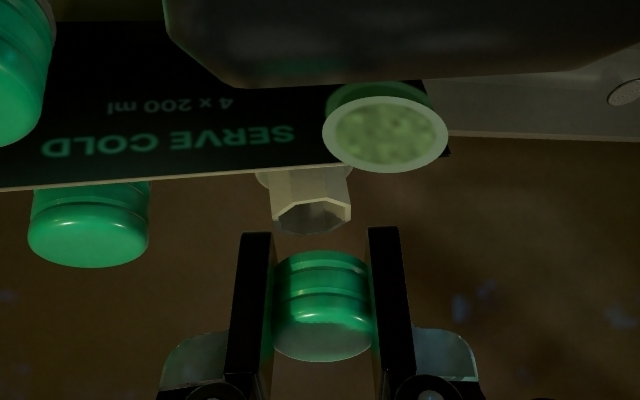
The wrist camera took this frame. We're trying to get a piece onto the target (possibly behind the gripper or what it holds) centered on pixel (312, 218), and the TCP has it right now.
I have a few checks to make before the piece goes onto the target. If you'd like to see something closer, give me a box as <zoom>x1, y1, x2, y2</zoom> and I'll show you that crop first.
<zoom>240, 140, 480, 380</zoom>
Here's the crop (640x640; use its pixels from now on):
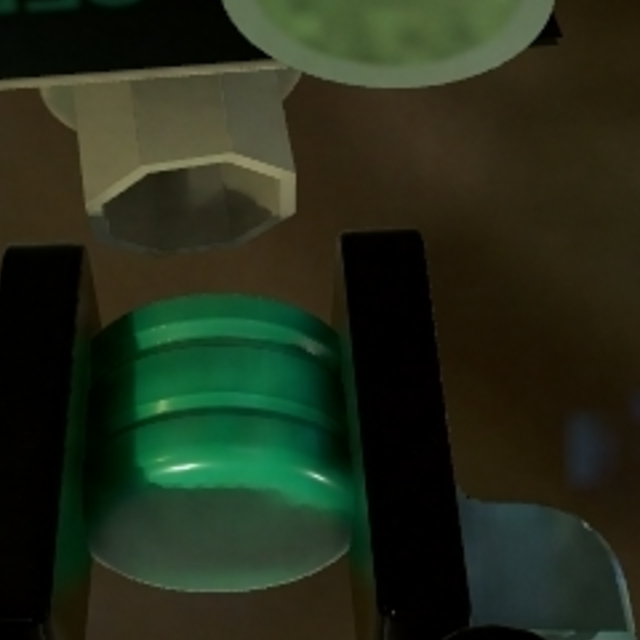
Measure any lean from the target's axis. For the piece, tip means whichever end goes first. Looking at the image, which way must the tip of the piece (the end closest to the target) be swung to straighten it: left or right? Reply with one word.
left
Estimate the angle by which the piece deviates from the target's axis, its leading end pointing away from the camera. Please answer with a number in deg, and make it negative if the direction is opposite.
13
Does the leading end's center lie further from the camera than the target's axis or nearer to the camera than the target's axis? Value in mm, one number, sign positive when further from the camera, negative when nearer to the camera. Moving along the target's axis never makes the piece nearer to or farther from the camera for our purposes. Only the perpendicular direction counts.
9.4
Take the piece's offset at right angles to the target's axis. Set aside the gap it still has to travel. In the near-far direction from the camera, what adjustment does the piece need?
Move it nearer the camera.
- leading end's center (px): (215, 370)
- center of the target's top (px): (193, 208)
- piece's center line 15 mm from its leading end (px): (219, 519)
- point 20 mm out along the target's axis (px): (224, 417)
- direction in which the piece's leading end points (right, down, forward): [-0.02, -0.75, 0.66]
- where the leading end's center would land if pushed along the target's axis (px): (198, 252)
